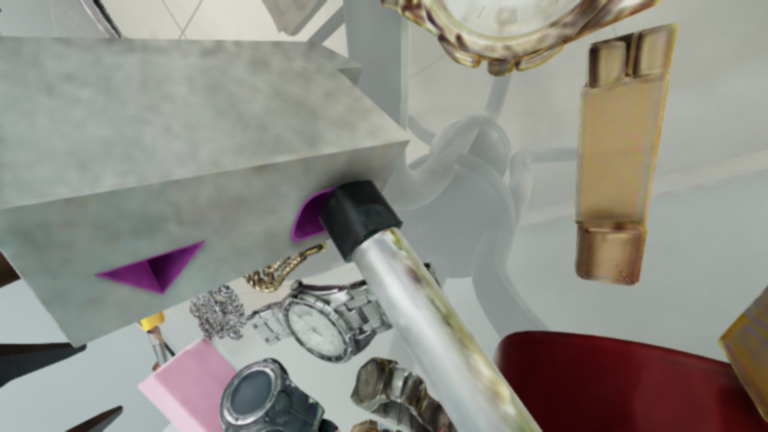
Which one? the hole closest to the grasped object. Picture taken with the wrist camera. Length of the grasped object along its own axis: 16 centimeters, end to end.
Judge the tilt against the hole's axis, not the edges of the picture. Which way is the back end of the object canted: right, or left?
It's canted left.
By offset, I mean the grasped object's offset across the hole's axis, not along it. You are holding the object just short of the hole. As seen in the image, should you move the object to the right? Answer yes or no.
No
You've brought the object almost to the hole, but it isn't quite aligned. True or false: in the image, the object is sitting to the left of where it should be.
False
